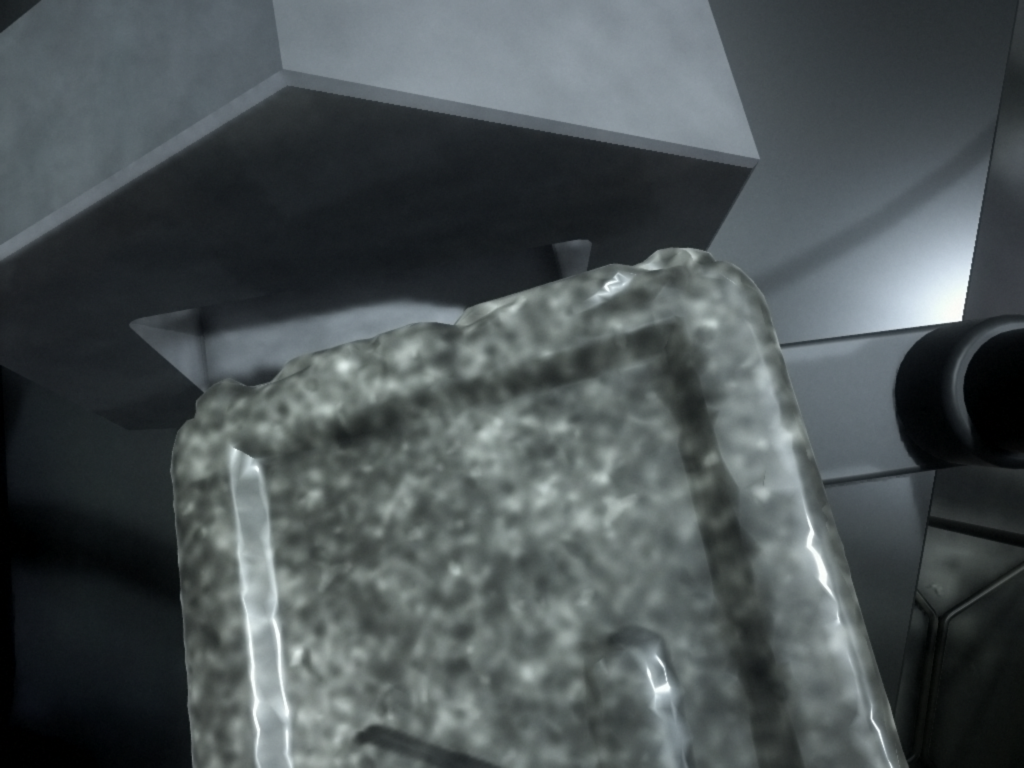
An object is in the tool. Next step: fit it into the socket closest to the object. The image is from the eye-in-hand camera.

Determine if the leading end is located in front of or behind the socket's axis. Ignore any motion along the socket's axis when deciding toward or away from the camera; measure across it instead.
In front
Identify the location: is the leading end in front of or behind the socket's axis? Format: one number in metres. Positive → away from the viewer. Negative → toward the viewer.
-0.0211
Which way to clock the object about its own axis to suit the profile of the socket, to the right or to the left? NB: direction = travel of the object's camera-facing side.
Right
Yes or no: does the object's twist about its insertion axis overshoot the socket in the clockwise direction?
No
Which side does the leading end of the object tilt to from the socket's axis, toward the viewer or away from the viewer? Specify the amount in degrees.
2° away
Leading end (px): (474, 349)
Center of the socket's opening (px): (380, 324)
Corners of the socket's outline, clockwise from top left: (115, 322), (598, 235), (573, 326), (208, 395)
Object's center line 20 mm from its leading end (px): (517, 556)
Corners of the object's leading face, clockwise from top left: (185, 376), (689, 217), (705, 328), (335, 434)
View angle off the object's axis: 70°
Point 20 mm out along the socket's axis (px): (407, 481)
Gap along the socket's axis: 0.0124 m
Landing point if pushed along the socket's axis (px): (450, 234)
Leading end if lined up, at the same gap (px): (396, 420)
